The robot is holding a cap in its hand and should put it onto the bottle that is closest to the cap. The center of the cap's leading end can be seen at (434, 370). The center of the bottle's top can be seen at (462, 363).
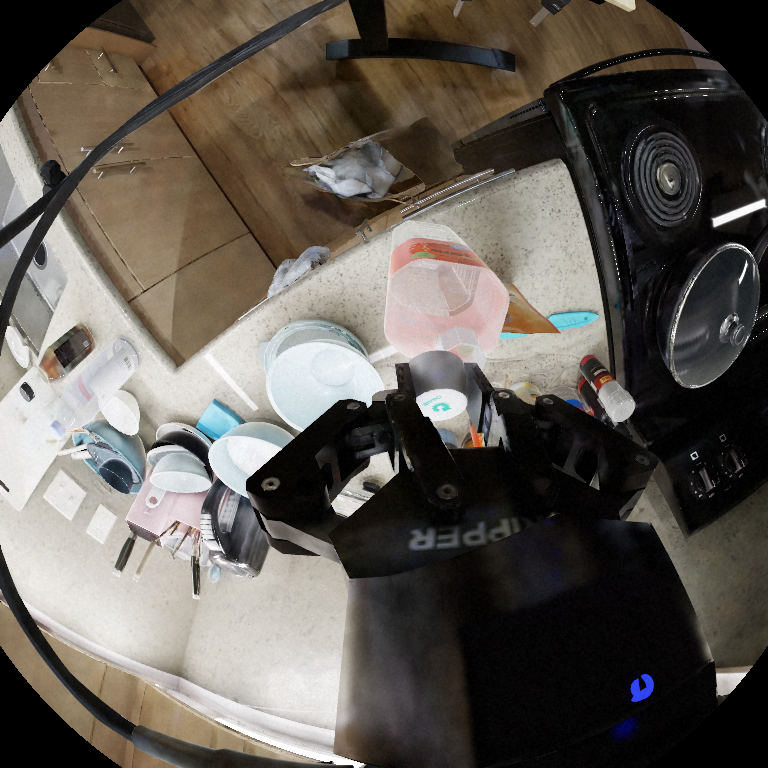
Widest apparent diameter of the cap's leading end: 60 px
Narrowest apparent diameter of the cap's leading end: 38 px
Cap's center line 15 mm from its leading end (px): (437, 392)
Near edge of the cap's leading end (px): (427, 350)
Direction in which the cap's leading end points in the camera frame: [-0.01, -0.79, 0.61]
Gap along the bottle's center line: 5.3 mm
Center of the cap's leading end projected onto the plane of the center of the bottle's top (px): (433, 365)
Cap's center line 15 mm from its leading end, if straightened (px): (437, 387)
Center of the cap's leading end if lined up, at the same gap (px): (464, 368)

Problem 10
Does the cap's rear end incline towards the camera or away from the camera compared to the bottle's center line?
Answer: Away

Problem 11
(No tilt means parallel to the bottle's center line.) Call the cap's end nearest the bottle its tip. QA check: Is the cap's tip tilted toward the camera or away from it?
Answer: The tip is tilted 16° toward the camera.

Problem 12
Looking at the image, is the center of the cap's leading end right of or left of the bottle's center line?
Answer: Left

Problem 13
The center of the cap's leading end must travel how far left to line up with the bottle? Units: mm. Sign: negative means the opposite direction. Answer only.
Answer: -16.1
